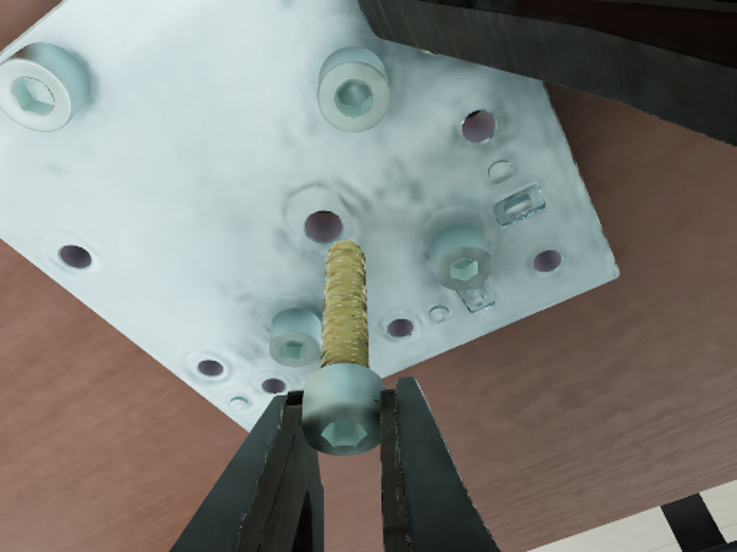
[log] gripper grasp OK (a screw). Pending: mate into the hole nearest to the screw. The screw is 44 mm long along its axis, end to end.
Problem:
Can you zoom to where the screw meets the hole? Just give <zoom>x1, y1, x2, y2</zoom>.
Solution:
<zoom>250, 170, 470, 390</zoom>
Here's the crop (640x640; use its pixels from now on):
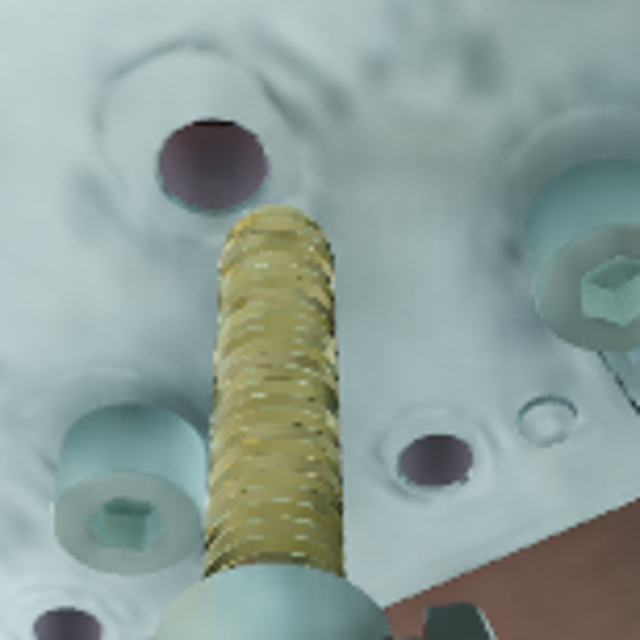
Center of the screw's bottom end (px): (279, 237)
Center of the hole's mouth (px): (212, 167)
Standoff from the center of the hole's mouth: 9.5 mm
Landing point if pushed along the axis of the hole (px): (277, 162)
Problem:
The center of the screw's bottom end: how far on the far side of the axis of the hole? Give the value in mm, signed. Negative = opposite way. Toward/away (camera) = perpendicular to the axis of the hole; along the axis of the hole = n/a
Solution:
-0.5
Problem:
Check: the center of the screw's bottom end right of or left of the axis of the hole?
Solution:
Right
